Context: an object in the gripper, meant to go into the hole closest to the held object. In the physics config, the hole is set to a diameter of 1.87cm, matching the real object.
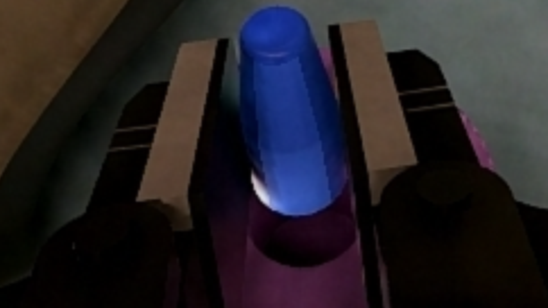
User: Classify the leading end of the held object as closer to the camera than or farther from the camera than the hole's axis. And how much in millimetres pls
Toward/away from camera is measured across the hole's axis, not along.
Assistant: 3.9 mm farther
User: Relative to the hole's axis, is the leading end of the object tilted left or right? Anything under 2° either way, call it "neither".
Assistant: neither
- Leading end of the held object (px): (300, 171)
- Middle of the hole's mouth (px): (305, 204)
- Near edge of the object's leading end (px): (308, 216)
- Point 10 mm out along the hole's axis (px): (299, 169)
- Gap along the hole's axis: 2.6 mm
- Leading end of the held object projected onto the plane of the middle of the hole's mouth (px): (301, 180)
